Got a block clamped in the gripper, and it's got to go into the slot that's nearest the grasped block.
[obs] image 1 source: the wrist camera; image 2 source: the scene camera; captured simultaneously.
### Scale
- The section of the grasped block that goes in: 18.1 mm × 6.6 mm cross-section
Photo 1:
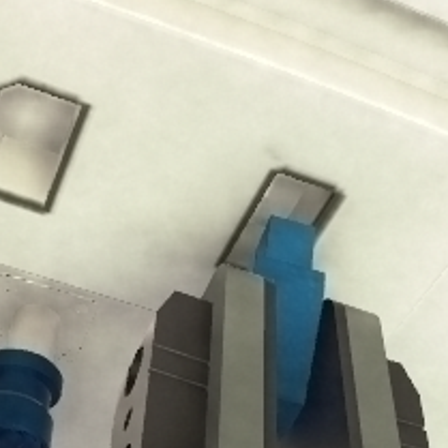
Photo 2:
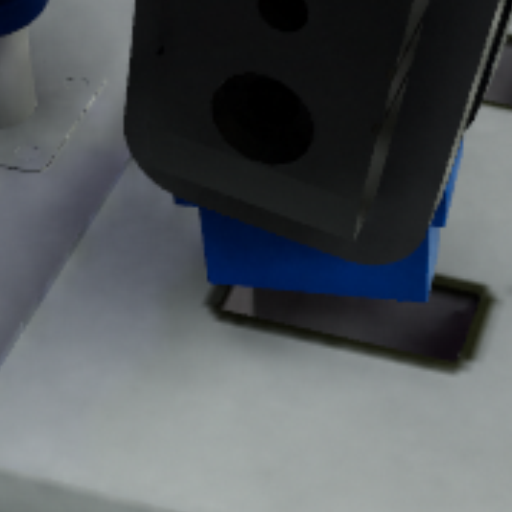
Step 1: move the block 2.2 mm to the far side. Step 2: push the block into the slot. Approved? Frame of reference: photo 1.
No. That move goes the wrong way. Swing the block's back end 3° right and 3° to the near side, pivoting on its leading end. Turn it 7° clockwise, as seen from its back end. Move the block 2.2 mm to the near side. Then push it straight in.
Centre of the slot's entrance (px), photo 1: (276, 231)
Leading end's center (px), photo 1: (275, 260)
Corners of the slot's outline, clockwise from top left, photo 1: (277, 173), (335, 193), (276, 284), (222, 267)
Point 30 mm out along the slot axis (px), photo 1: (268, 405)
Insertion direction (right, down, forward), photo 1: [0.03, -0.75, 0.66]
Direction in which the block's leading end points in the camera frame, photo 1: [0.07, -0.77, 0.63]
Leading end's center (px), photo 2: (324, 268)
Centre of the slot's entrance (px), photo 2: (350, 299)
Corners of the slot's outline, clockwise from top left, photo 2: (250, 242), (480, 292), (457, 361), (216, 307)
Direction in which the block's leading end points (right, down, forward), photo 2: [-0.02, 0.69, 0.72]
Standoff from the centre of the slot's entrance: 3.5 mm
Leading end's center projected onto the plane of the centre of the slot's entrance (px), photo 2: (323, 300)
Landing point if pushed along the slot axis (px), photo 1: (276, 242)
